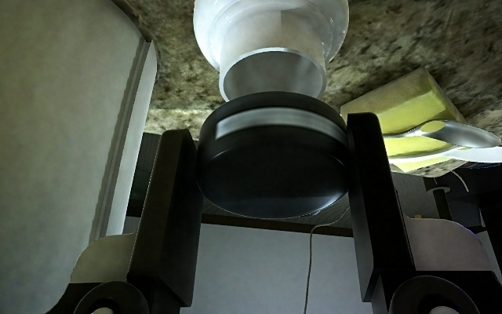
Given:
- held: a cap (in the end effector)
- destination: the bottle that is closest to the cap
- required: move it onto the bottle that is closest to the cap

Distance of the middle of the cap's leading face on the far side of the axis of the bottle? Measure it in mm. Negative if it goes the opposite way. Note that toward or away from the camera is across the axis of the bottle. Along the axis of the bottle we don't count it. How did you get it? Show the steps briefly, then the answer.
Leading end at (272, 142), bottle at (272, 87)
Gap along the axis ≈ 18.1 mm
Pushed straight on, it lands at (271, 90)
Its miss has a component of 3.3 px further from the camera
Scale that way ≈ 2.16 px/mm
Offset = 3.3 / 2.16 = 1.5 mm
Answer: 1.5

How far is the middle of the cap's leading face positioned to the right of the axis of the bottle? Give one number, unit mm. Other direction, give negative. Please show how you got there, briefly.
Leading end at (272, 142), bottle at (272, 87)
Gap along the axis ≈ 18.1 mm
Pushed straight on, it lands at (271, 90)
Its miss has a component of 1.6 px to the left
Scale that way ≈ 3.36 px/mm
Offset = 1.6 / 3.36 = 0.5 mm
Answer: -0.5

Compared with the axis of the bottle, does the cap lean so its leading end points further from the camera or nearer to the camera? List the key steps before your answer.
If it were straight, the cap would be seen about 60° from end-on
It's seen about 53° from end-on
Its rear end leans 60 - 53 = 7° nearer to the camera, so its leading end points further from the camera
Answer: further

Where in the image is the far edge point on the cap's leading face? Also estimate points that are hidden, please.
(274, 180)

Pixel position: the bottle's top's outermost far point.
(273, 118)

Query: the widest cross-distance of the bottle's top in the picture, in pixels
107

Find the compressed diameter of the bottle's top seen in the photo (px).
70

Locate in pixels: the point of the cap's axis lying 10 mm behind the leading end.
(273, 173)

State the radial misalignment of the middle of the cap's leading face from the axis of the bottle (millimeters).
1.6
